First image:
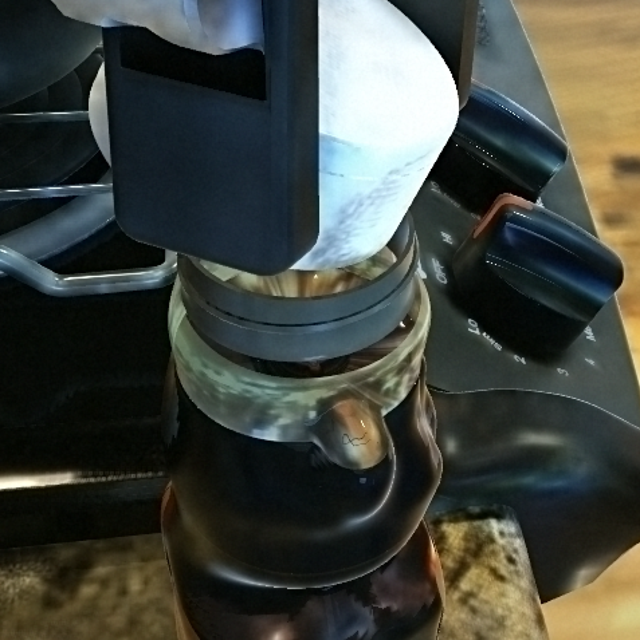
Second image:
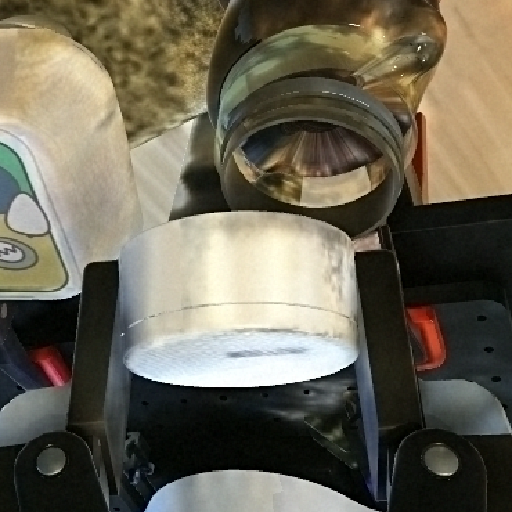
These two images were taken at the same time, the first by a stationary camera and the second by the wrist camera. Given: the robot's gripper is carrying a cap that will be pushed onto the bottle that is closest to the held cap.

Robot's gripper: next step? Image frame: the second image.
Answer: Swing the cap's tail end 11° to the left and 22° toward the viewer, pivoting on its leading end. Shift the cap 11.2 mm to the right. Then slide it straight on.
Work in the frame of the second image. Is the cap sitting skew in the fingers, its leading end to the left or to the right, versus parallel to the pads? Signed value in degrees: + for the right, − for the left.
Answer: 0
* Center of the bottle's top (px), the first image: [299, 225]
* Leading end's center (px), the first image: [252, 152]
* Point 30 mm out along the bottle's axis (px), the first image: [296, 39]
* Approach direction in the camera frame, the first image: [-0.10, 0.78, 0.62]
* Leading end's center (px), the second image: [235, 256]
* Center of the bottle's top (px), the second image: [308, 186]
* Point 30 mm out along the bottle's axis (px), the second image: [294, 309]
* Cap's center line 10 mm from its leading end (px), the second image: [237, 311]
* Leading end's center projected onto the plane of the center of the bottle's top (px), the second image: [247, 182]
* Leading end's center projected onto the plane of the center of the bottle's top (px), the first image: [257, 269]
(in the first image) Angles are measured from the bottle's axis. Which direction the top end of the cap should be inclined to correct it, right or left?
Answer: It should be inclined to the left.
